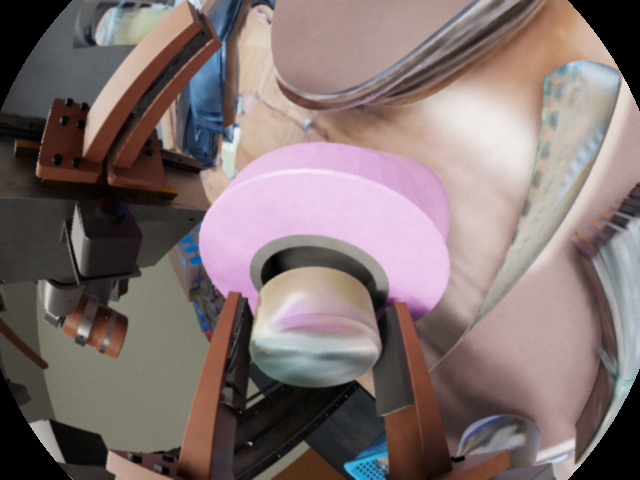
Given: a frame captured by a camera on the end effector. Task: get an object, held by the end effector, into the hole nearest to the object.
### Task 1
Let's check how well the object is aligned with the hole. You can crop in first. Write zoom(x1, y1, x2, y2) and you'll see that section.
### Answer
zoom(180, 230, 380, 430)
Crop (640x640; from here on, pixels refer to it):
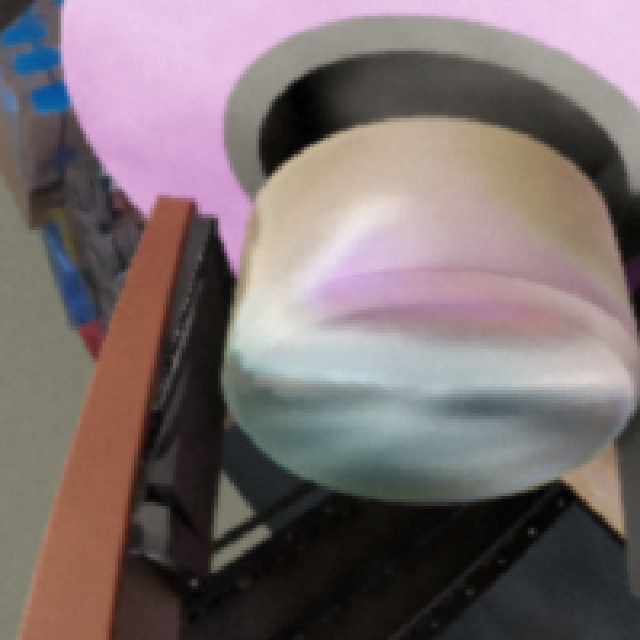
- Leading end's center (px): (429, 268)
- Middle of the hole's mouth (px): (440, 192)
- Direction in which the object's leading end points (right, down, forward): [-0.03, -0.52, 0.85]
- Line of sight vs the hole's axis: 55 degrees
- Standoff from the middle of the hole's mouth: 9.5 mm
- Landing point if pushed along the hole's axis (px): (441, 207)

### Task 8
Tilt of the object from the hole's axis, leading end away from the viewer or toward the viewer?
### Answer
Away

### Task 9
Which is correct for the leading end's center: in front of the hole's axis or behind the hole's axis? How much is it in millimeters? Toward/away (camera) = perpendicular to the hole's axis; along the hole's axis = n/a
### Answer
3.4 mm behind

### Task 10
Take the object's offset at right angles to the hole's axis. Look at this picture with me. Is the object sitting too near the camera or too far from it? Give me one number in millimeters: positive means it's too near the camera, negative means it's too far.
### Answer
-3.4 mm
